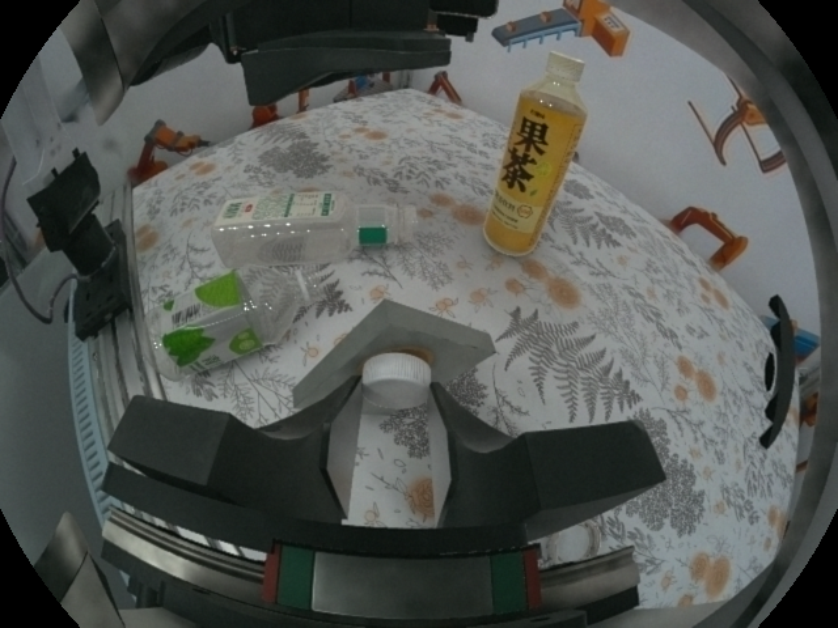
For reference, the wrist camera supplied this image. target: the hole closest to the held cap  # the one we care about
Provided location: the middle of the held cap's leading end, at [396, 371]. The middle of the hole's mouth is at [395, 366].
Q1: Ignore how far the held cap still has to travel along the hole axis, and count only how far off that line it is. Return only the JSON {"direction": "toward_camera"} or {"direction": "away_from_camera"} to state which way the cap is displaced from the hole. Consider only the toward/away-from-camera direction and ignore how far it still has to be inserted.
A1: {"direction": "toward_camera"}

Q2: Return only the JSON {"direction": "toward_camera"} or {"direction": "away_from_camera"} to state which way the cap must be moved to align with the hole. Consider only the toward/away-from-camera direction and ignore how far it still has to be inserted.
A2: {"direction": "away_from_camera"}

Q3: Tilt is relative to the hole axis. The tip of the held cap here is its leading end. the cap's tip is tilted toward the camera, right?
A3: no

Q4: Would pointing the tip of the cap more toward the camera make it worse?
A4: No

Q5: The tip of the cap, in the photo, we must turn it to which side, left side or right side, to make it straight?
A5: left

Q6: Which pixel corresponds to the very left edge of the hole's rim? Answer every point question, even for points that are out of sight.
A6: [363, 372]

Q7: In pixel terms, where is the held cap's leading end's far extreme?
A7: [399, 387]

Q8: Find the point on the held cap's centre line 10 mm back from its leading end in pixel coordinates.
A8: [395, 389]

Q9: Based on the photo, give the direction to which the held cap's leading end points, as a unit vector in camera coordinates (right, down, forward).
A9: [0.01, -0.75, 0.67]

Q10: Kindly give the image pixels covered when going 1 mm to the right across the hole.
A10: 2.0

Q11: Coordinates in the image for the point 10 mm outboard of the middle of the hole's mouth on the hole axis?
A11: [399, 384]

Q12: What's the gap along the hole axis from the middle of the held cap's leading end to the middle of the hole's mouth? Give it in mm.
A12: 4.5 mm

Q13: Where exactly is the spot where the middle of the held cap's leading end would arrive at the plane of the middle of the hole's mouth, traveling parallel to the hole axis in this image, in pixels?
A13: [395, 363]
